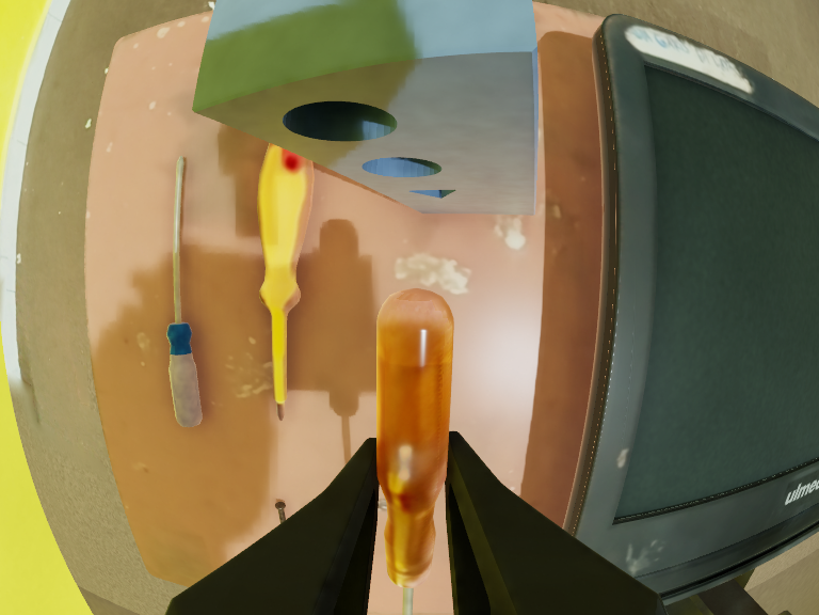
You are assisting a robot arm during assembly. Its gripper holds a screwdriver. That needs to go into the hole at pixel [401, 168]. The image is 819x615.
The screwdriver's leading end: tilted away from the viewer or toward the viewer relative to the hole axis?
Toward

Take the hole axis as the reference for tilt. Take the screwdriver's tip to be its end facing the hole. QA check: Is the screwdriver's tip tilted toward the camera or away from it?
The tip is tilted 4.8° toward the camera.

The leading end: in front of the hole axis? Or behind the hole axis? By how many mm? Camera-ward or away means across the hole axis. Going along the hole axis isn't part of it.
In front, 14.8 mm

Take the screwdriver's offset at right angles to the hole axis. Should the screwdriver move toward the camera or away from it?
away

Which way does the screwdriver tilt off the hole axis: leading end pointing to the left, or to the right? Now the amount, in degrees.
Left, 0.7°
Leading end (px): (416, 288)
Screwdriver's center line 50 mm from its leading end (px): (411, 467)
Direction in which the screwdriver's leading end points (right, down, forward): [0.02, -0.98, -0.19]
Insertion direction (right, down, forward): [0.03, -0.99, -0.10]
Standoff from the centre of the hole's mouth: 32.9 mm
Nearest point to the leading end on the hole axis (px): (398, 284)
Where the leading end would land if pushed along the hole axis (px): (420, 153)
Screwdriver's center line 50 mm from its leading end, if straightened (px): (409, 475)
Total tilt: 4.9°
